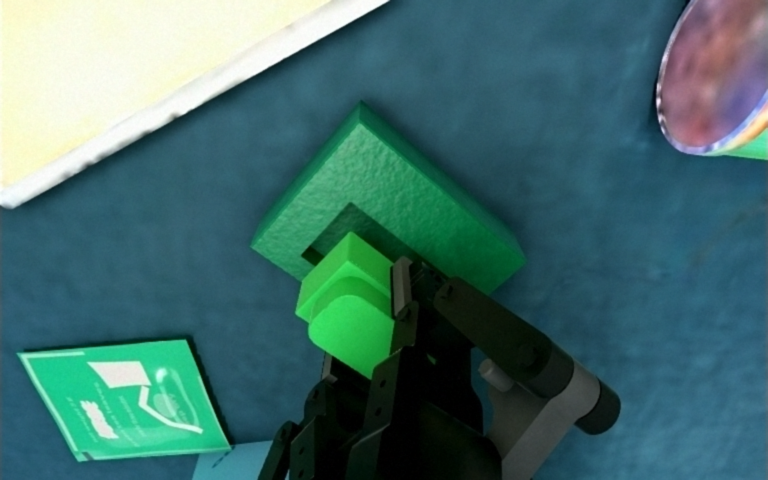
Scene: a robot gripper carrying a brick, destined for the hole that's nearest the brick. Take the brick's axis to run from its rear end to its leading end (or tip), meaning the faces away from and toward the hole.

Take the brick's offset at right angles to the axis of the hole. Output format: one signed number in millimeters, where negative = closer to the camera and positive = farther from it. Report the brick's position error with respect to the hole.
2.8
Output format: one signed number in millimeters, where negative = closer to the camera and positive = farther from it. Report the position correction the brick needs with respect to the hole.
-2.8
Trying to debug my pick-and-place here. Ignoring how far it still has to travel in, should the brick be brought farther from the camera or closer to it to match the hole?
Closer
